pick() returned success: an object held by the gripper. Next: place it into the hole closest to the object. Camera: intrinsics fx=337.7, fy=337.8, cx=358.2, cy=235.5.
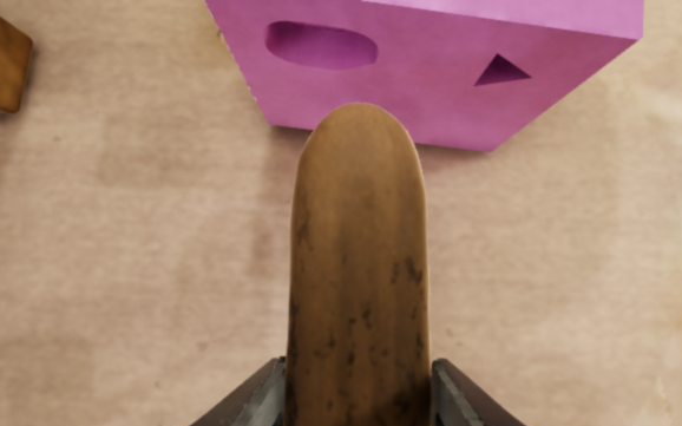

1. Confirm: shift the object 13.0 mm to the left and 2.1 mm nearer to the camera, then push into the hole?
No. Tilt the object's tail end 5° to the left and 2° further from the camera, pivoting on its leading end. Then make that move, and guide it straight in.
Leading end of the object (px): [360, 105]
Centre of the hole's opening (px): [321, 49]
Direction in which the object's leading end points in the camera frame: [0.01, -0.99, 0.12]
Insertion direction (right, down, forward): [0.11, -0.99, 0.09]
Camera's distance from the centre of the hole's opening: 11.1 cm
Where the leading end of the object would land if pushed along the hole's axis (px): [365, 61]
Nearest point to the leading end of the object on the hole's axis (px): [315, 94]
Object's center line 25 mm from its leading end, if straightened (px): [351, 189]
